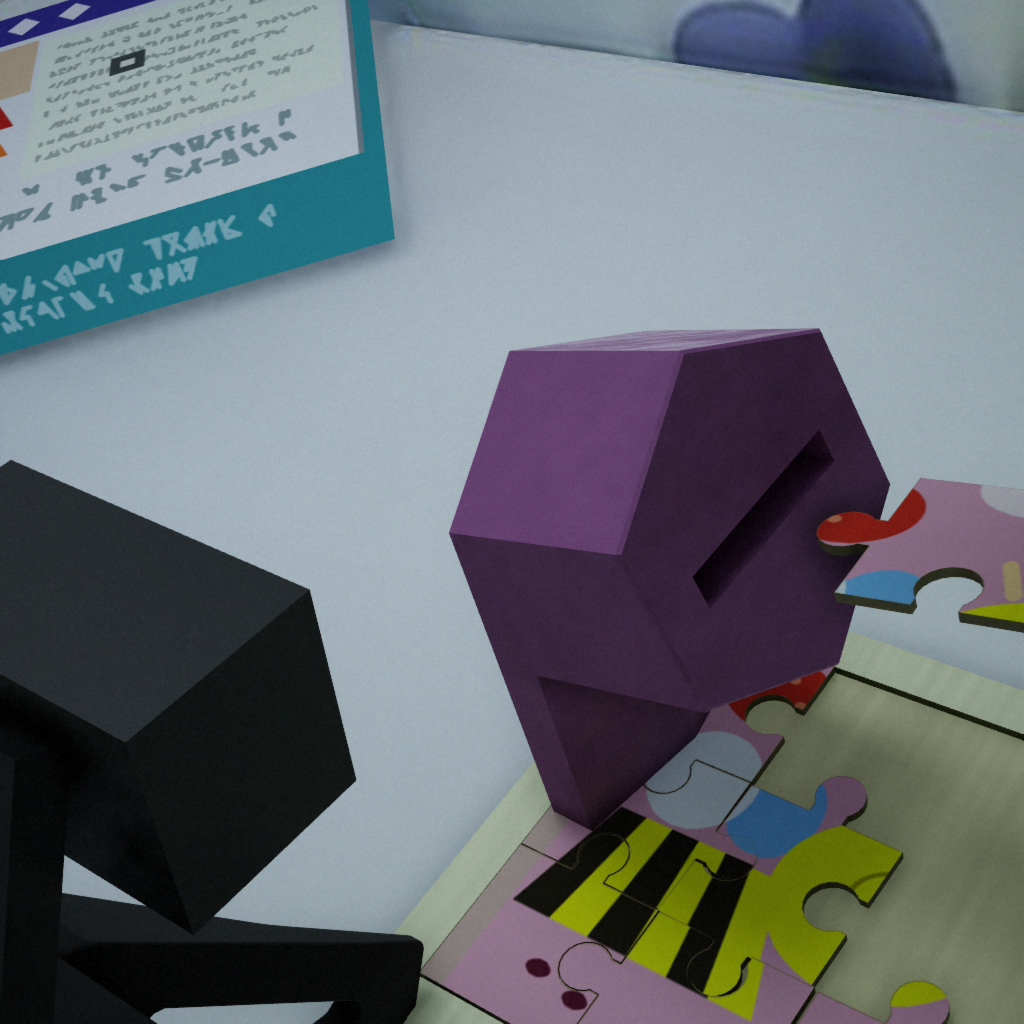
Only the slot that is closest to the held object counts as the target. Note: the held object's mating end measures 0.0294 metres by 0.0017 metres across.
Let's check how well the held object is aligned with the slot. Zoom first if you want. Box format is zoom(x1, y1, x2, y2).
zoom(484, 280, 1024, 820)
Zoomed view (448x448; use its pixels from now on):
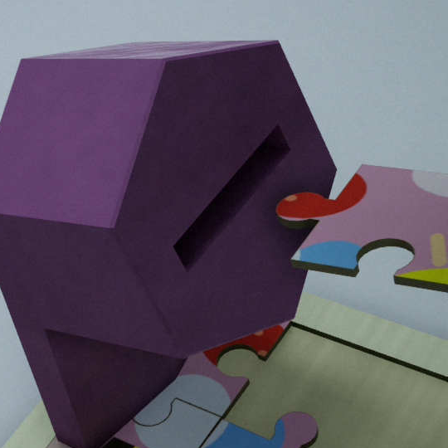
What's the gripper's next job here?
Tilt the held object's tail end 13° nearer to the camera, pivoting on its leading end. Turn it 7° anticlockwise, as seen from its tail end. Shift the held object 9.0 mm nearer to the camera. Then slide it straight in.
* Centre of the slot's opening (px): [233, 196]
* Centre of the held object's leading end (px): [278, 207]
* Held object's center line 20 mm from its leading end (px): [385, 221]
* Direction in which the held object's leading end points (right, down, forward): [-0.80, -0.11, 0.59]
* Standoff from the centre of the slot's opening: 3.0 mm
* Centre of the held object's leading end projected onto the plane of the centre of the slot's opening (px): [265, 206]
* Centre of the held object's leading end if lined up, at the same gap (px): [246, 197]
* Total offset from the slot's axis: 9.0 mm
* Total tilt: 13°
